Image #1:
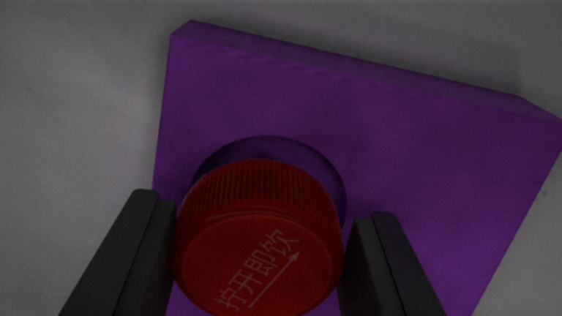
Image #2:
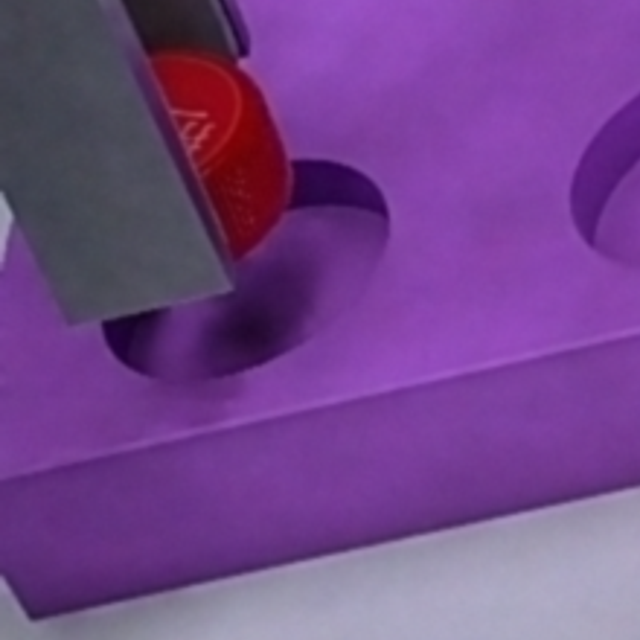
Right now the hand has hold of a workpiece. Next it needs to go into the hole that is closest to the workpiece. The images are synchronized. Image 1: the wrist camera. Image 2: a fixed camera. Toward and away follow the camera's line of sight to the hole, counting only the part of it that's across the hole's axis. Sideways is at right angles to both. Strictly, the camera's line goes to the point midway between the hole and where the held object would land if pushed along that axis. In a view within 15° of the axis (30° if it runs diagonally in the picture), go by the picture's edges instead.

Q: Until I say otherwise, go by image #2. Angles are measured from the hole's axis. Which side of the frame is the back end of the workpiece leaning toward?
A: Right
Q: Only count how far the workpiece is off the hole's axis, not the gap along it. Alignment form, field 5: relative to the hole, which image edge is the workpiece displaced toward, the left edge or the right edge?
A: Left edge
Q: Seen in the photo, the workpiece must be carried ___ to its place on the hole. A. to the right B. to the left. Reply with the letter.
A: A
